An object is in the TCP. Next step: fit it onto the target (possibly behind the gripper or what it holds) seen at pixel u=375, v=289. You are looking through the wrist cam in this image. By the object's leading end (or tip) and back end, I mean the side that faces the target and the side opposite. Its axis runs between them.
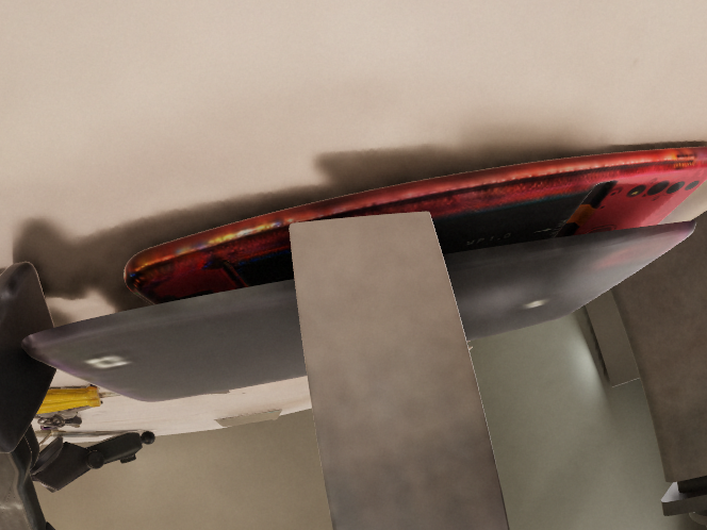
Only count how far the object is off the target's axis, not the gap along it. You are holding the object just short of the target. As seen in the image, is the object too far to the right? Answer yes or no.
Yes

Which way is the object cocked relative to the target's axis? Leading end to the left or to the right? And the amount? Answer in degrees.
0 degrees

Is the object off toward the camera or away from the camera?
toward the camera

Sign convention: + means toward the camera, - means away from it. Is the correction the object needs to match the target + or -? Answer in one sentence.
The correction is -.

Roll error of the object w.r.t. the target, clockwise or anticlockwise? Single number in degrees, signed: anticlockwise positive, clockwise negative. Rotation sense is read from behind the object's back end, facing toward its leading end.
-7

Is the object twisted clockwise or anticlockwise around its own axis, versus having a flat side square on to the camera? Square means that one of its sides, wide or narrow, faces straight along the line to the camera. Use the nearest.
Clockwise
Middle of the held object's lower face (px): (387, 326)
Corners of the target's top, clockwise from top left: (122, 289), (603, 183), (512, 291), (233, 357)
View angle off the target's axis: 71 degrees

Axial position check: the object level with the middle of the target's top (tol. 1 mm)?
No
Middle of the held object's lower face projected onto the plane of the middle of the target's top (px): (377, 285)
